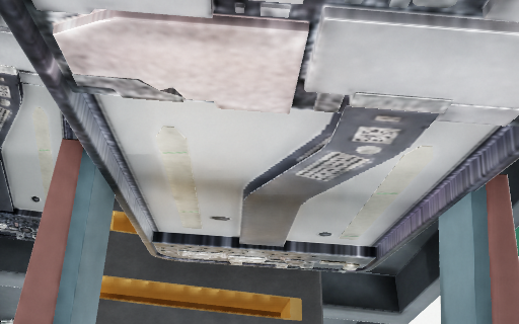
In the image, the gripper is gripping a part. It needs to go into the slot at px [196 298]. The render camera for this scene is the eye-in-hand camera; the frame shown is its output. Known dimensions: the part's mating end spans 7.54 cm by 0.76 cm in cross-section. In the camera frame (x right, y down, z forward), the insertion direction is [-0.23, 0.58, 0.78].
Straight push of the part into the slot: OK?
No. Tilt the part's back end 4° to the right and 18° further from the camera, pivoting on its leading end. Shift the part 16.1 mm to the left and 7.8 mm nearer to the camera. Then guide it straight in.
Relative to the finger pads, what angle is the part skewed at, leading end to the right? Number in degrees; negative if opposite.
-1
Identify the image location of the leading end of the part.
x=261, y=257
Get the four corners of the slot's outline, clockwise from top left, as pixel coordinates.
x=100, y=276, x=290, y=298, x=290, y=319, x=95, y=297
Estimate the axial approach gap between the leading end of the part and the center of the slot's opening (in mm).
35.9 mm
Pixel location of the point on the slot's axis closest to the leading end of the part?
x=211, y=256
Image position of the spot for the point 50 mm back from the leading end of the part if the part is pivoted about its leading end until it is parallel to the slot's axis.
x=301, y=177
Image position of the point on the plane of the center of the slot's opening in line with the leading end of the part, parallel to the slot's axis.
x=240, y=297
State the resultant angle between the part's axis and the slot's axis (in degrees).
19°
